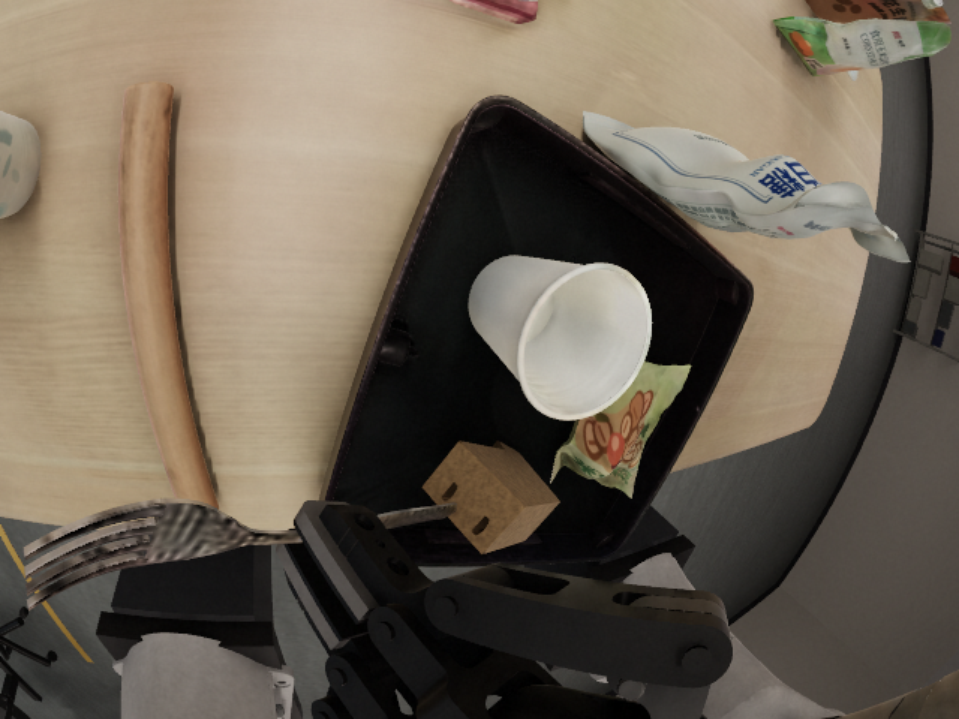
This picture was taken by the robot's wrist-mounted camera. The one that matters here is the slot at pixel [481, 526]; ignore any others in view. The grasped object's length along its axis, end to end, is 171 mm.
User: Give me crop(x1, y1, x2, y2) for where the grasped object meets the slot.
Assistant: crop(390, 440, 540, 590)
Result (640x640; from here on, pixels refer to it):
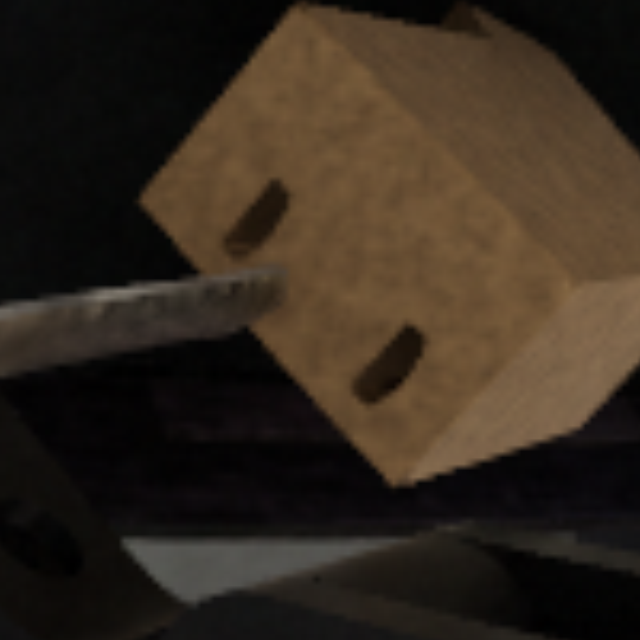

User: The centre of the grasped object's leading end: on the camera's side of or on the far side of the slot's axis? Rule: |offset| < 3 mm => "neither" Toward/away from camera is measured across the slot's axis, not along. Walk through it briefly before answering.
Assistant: Leading end at [277, 297], slot at [391, 368]
Gap along the axis ≈ 21.3 mm
Pushed straight in, it lands at [366, 290]
Its miss has a component of 13.5 px away from the camera
Scale that way ≈ 7.4 px/mm
Offset = 13.5 / 7.4 = 1.8 mm
Answer: neither

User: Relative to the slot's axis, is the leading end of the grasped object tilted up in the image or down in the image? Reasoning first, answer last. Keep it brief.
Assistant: Leading end at [277, 297]
30 mm back along its center line: [131, 325]
If it were straight, that would be at [119, 308]
The difference has a component of 18.3 px down in the image
At about 10.23 px/mm, that's 18.3 / 10.23 = 1.8 mm
Its back end leans asin(1.8 / 30) = 3° that way, so its leading end points up in the image
Answer: Up

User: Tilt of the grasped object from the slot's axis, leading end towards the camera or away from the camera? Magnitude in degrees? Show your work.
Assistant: If it were straight, the grasped object would be seen about 31° from end-on
It's seen about 28° from end-on
Its back end leans 31 - 28 = 3° towards the camera, so its leading end points away from the camera
Answer: 3° away
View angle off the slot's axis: 27°
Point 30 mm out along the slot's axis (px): [262, 390]
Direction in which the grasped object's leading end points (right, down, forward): [0.41, 0.22, 0.88]
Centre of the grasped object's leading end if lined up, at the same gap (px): [303, 383]
